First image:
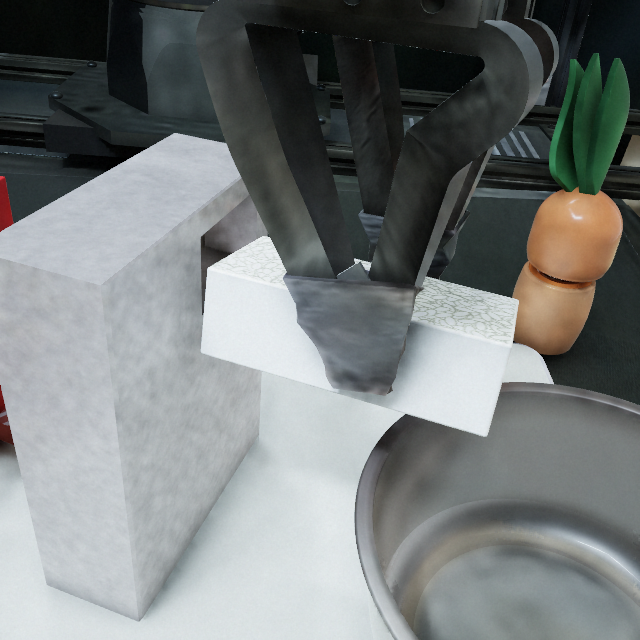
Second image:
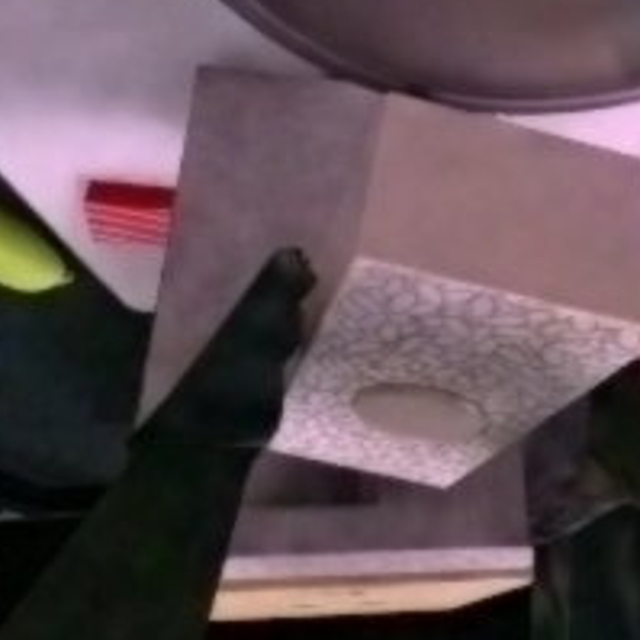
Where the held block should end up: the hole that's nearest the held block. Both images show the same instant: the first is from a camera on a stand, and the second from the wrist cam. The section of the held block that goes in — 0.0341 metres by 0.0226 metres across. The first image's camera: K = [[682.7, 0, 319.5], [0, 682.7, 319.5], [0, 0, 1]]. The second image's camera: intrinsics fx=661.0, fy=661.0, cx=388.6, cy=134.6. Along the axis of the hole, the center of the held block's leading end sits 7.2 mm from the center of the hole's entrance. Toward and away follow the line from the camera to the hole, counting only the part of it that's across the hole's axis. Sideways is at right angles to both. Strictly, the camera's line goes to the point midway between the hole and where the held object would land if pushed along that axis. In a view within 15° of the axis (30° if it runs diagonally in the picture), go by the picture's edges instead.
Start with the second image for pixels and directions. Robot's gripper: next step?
Twist the held block 11° counterclockwise, as seen from its back end. Shift the held block 10.1 mm left and 10.1 mm toward the camera. Then guide it straight in.
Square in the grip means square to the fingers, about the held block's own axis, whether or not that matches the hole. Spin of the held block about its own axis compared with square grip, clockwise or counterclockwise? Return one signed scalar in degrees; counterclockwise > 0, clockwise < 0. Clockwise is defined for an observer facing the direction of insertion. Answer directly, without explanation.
-3
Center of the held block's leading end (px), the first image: (233, 290)
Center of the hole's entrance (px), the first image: (231, 249)
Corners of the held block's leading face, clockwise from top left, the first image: (206, 267), (262, 235), (254, 310), (199, 353)
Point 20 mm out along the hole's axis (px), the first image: (298, 266)
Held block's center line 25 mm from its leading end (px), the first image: (323, 314)
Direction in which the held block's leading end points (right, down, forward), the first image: [-0.94, -0.25, 0.24]
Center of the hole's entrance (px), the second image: (284, 436)
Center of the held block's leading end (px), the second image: (364, 403)
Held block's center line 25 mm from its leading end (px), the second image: (396, 354)
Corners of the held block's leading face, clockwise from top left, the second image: (289, 325), (455, 364), (446, 489), (258, 448)
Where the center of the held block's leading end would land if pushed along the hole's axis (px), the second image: (356, 415)
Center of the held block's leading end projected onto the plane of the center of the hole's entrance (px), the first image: (208, 284)
